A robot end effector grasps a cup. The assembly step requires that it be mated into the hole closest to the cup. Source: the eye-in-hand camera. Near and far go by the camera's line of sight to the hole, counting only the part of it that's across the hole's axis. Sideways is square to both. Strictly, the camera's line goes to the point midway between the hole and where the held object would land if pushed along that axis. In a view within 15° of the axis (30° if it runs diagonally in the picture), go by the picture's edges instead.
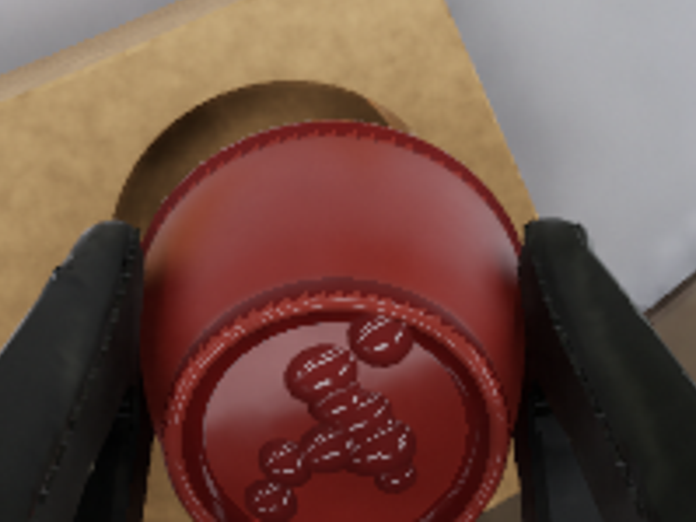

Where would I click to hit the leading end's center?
[330, 307]

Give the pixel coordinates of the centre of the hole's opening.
[286, 249]

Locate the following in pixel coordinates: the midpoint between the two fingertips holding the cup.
[331, 269]

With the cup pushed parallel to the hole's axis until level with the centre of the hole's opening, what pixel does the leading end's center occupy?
[288, 250]

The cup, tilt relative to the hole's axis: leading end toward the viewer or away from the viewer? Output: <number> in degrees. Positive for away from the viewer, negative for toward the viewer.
7

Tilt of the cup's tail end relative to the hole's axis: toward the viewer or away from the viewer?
toward

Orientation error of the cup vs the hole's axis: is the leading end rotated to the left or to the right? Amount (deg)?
right, 11°

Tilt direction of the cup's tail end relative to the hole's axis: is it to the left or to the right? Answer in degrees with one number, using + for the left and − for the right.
11
